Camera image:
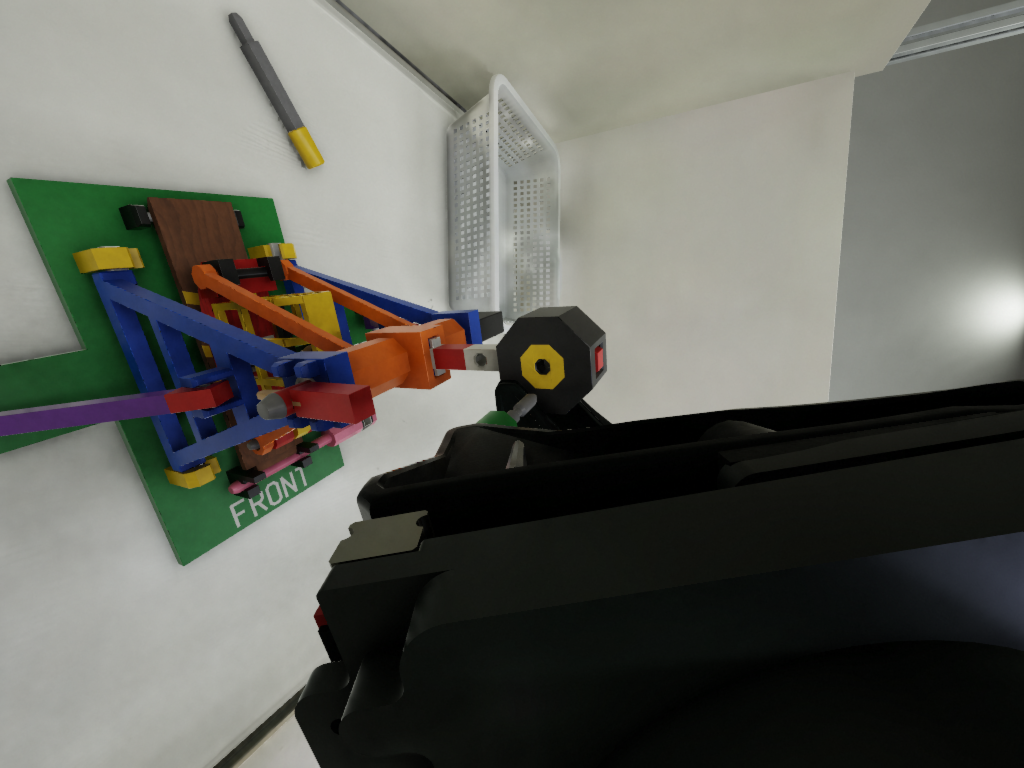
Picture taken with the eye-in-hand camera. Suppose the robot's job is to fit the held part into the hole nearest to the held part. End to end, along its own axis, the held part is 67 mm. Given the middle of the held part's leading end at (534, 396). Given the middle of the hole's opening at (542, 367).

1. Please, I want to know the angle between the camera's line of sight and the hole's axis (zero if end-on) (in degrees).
29°
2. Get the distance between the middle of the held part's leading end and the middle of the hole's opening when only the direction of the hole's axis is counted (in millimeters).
10.7 mm
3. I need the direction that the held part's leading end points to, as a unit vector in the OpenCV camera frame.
[0.43, -0.35, 0.83]
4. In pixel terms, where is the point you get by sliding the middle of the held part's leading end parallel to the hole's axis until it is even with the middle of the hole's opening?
(542, 388)
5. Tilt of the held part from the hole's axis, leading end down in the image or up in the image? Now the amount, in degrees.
0°
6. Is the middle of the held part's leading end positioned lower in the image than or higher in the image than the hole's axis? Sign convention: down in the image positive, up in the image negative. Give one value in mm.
10.9
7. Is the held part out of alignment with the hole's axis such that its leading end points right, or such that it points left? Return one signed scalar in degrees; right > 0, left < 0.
0
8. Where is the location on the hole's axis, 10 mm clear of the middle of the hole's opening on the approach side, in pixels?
(533, 373)
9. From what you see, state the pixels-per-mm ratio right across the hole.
2.0
